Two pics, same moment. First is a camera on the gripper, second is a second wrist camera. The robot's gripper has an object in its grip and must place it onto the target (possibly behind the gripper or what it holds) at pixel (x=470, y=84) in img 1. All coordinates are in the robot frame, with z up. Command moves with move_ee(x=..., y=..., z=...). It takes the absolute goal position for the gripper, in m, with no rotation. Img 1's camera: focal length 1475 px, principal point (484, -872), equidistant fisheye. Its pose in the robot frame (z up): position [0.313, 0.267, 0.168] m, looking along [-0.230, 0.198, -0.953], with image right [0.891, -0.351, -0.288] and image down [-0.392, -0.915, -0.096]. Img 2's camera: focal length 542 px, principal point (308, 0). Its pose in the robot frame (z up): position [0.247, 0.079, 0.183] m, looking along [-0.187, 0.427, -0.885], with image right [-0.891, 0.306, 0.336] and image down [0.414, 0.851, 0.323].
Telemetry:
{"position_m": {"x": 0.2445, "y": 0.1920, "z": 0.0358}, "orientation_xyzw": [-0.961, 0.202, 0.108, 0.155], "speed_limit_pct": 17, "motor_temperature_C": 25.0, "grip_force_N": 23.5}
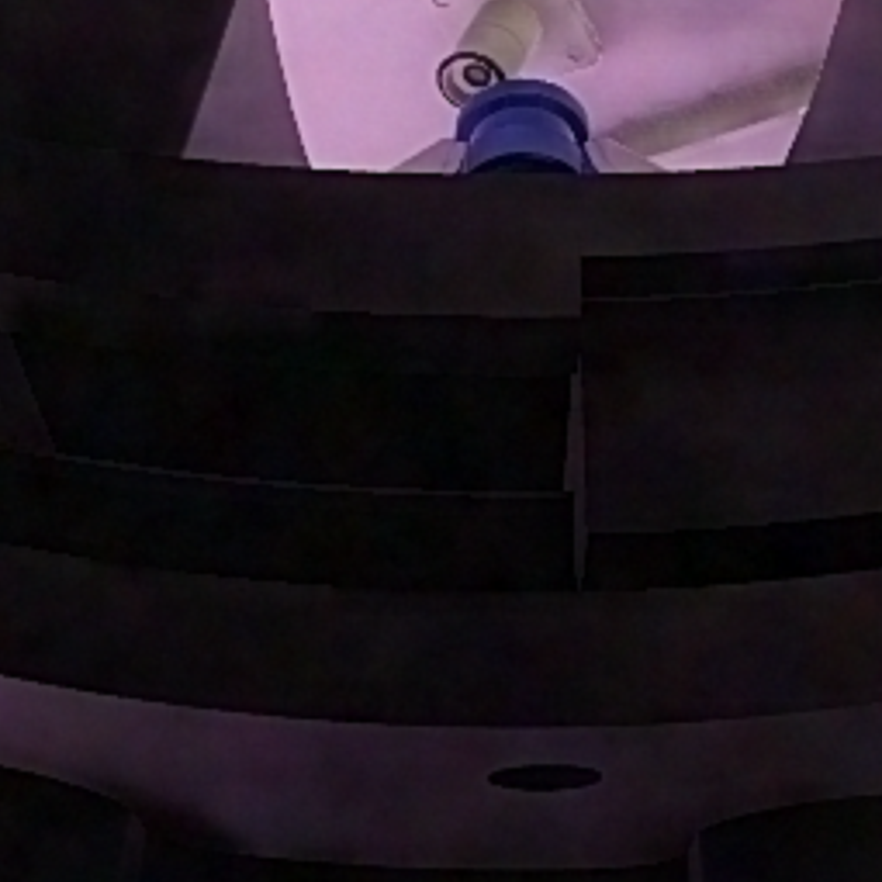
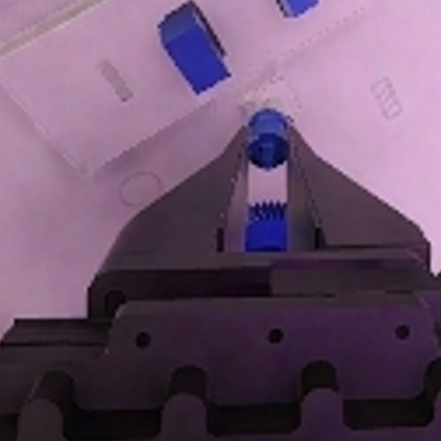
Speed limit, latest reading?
17%
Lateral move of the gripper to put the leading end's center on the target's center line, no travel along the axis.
move_ee(x=0.2393, y=0.1975, z=0.0358)
